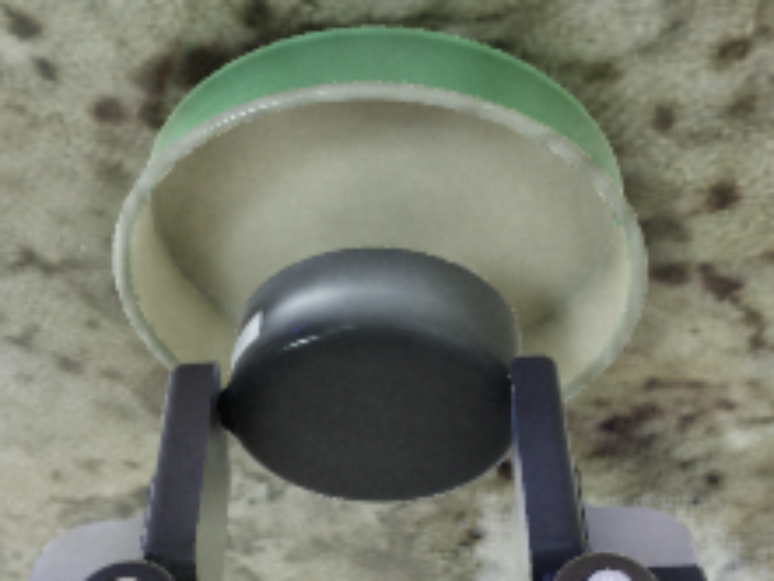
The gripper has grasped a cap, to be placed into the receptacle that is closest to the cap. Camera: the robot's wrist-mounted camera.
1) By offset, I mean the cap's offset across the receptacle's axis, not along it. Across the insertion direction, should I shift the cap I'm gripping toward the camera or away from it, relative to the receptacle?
I should shift it toward the camera.
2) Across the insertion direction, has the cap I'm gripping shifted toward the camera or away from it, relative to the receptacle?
It has shifted away from the camera.
